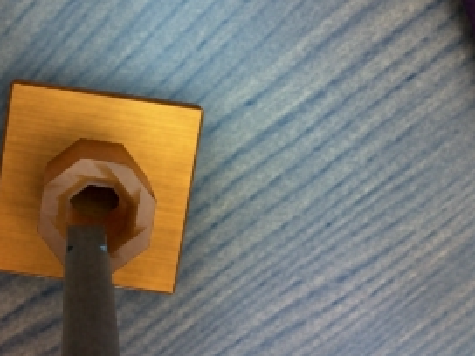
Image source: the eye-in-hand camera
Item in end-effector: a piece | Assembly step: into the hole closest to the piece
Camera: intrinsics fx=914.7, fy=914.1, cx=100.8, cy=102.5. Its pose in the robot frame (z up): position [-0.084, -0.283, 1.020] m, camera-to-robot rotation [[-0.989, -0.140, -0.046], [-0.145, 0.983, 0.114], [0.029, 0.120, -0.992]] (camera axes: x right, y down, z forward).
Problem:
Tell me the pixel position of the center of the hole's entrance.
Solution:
(96, 216)
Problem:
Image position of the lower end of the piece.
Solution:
(86, 238)
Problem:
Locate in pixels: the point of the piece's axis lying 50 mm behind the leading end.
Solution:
(90, 340)
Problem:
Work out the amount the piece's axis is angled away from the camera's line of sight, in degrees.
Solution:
19°
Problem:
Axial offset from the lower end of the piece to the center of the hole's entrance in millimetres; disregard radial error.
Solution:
Can't tell exactly when looking along the axis: probably 3 to 25 mm. A look from the side would help.
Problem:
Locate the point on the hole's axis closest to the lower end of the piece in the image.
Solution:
(97, 228)
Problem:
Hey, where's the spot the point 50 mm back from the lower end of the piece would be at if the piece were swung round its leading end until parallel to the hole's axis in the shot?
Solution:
(89, 320)
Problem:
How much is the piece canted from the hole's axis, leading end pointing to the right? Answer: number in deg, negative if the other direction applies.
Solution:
0
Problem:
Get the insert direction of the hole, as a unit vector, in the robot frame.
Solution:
[0.00, 0.00, -1.00]
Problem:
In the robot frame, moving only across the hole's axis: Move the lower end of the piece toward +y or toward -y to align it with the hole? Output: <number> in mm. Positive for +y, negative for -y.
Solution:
-3
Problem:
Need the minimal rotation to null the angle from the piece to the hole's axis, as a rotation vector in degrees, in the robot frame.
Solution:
[4, 1, 0]
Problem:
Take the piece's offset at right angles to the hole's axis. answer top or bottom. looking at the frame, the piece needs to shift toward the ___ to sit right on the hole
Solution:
top
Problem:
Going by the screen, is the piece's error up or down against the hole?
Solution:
The error is down on the screen.
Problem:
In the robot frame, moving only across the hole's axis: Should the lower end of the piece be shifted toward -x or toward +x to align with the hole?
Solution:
-x
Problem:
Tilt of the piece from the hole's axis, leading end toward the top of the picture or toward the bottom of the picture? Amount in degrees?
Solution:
Up, 4°
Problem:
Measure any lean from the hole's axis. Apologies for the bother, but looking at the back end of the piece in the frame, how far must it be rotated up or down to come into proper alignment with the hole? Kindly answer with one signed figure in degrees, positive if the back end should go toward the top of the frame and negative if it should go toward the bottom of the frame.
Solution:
+4°
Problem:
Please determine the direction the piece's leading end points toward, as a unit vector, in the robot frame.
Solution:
[0.01, -0.07, -1.00]
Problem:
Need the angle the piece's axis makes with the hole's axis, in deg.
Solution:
4°
